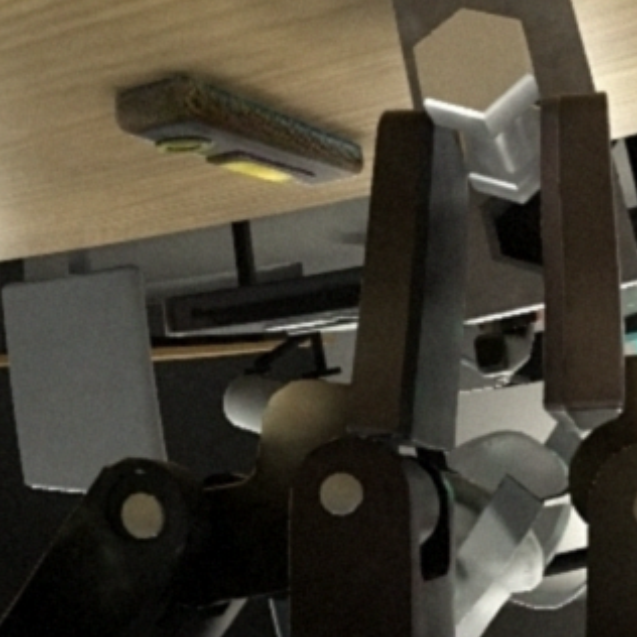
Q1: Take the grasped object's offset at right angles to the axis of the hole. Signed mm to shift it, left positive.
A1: -2 mm
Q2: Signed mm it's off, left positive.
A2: 2 mm
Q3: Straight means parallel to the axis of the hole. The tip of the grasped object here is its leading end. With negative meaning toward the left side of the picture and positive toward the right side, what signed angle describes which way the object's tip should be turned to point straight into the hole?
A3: -6.4°
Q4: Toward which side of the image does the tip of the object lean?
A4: Right
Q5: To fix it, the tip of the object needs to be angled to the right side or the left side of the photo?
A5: It needs to be angled to the left side.
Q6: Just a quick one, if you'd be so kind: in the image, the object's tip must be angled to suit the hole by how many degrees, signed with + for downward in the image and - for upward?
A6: -8.6°
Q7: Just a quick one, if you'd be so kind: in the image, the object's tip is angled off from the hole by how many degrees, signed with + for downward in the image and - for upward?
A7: +8.6°
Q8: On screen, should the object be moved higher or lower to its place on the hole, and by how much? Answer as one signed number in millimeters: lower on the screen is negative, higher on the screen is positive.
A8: -5 mm
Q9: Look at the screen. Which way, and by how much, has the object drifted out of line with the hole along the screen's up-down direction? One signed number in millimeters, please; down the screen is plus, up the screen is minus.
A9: -5 mm
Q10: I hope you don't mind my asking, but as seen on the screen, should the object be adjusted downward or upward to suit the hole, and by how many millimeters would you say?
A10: Downward, 5 mm
